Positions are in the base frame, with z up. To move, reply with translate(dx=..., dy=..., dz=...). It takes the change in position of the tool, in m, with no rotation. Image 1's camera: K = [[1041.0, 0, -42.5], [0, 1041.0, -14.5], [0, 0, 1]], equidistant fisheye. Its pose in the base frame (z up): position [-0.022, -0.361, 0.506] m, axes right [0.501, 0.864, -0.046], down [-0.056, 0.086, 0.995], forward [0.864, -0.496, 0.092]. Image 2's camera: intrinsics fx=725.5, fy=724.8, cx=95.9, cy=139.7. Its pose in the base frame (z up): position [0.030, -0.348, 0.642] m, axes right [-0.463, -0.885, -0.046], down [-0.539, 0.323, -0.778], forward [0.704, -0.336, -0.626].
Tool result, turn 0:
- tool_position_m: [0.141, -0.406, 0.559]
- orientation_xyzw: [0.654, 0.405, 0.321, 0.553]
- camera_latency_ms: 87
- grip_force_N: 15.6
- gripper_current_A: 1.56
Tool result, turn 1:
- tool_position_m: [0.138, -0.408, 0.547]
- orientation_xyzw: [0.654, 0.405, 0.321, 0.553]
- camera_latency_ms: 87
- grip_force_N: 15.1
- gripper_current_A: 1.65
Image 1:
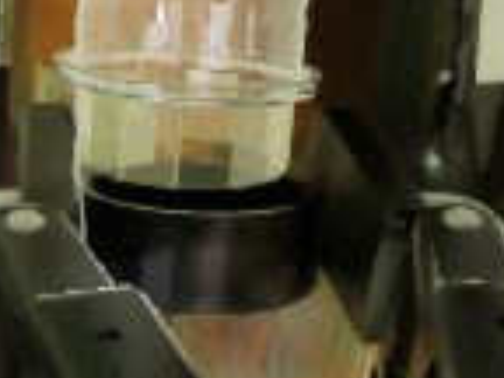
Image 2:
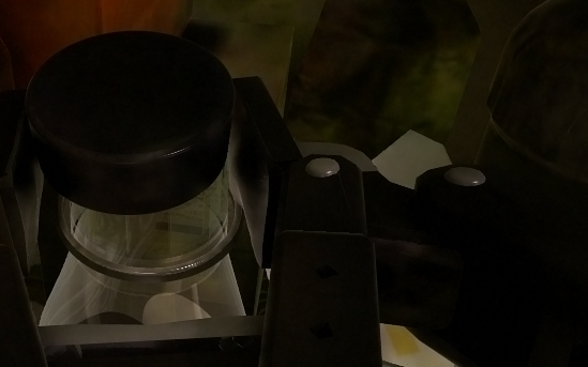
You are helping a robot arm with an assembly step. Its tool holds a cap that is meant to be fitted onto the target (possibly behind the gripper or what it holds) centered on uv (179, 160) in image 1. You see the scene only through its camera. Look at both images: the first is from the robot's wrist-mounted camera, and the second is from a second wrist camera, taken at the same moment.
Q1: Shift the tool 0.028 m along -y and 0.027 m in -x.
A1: translate(dx=-0.027, dy=-0.028, dz=0.000)
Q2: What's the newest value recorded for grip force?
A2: 15.1 N
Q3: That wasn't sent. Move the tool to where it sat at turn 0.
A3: translate(dx=0.003, dy=0.002, dz=0.012)
